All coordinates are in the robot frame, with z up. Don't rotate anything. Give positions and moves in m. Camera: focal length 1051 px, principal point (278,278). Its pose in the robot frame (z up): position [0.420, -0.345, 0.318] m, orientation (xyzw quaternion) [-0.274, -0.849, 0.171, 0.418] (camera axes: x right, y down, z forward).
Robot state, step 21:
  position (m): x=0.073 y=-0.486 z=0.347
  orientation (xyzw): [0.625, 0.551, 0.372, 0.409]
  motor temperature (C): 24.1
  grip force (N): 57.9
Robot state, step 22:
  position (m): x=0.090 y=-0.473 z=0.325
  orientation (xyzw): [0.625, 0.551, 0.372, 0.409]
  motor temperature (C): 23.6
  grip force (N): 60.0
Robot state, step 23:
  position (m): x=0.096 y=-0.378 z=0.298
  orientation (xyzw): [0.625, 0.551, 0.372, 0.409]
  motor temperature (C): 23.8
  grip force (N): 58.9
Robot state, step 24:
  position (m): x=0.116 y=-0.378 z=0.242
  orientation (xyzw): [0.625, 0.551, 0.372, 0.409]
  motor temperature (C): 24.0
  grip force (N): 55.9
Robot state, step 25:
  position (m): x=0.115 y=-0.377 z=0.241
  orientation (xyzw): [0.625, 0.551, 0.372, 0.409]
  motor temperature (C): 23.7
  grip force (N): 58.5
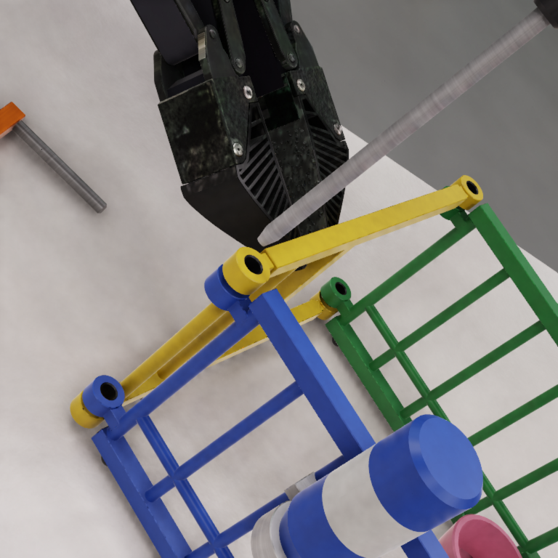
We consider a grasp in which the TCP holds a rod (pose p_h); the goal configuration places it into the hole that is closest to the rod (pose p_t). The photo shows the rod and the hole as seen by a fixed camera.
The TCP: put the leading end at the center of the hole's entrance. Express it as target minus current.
x=0.000 y=0.004 z=-0.008
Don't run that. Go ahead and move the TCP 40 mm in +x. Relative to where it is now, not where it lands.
x=0.040 y=0.000 z=0.000
